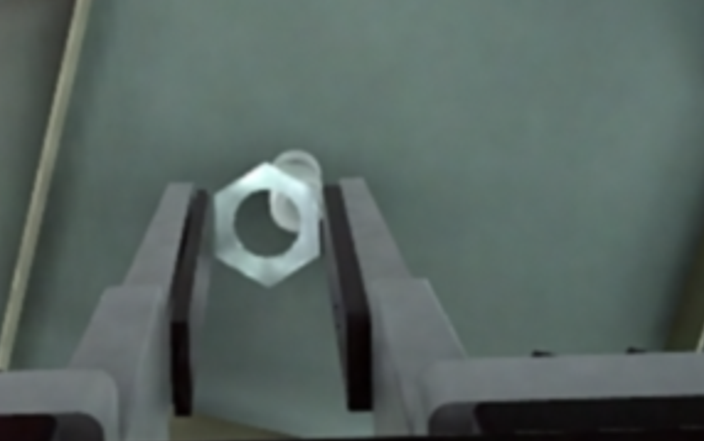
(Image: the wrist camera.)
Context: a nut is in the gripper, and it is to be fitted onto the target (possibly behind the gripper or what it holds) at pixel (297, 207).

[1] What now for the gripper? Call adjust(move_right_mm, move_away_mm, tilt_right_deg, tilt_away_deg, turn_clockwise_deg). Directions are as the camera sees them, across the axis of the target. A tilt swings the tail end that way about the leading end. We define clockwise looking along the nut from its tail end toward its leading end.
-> adjust(5.7, 9.8, 0, 19, 0)

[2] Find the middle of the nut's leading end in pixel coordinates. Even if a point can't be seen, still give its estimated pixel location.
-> [267, 222]

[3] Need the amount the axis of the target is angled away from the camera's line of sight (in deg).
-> 23°

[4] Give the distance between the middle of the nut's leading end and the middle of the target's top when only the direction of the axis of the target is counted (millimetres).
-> 28.5 mm

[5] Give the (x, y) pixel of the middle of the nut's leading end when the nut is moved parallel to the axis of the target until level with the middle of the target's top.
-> [266, 162]
